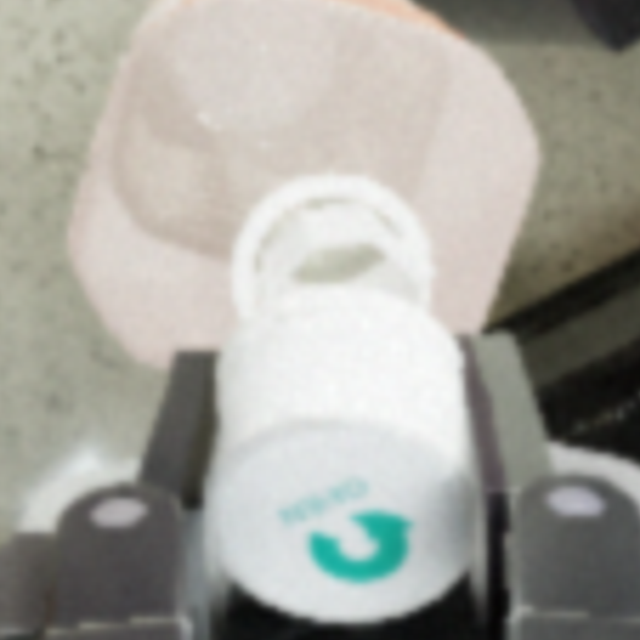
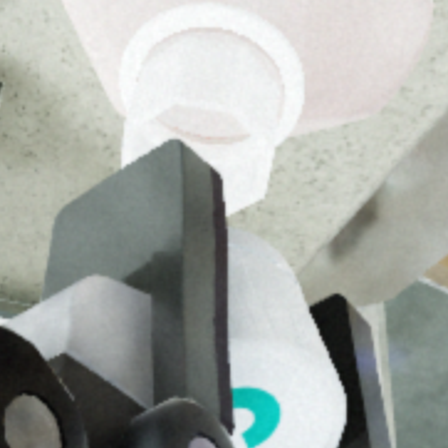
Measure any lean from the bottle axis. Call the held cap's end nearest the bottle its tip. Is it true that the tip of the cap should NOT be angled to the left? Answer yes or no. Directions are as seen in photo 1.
no
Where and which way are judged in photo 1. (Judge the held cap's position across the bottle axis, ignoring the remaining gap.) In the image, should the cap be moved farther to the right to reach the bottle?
Yes
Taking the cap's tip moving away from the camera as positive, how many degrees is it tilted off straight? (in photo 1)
-16.1°
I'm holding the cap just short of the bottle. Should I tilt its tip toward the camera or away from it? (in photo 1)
Away from the camera.
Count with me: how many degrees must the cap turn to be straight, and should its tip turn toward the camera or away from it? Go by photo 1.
16.1 degrees, away from the camera.
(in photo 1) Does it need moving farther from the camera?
Yes.
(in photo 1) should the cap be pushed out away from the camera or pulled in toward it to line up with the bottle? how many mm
pushed out away from the camera, 1.8 mm
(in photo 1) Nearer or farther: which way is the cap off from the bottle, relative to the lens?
Nearer
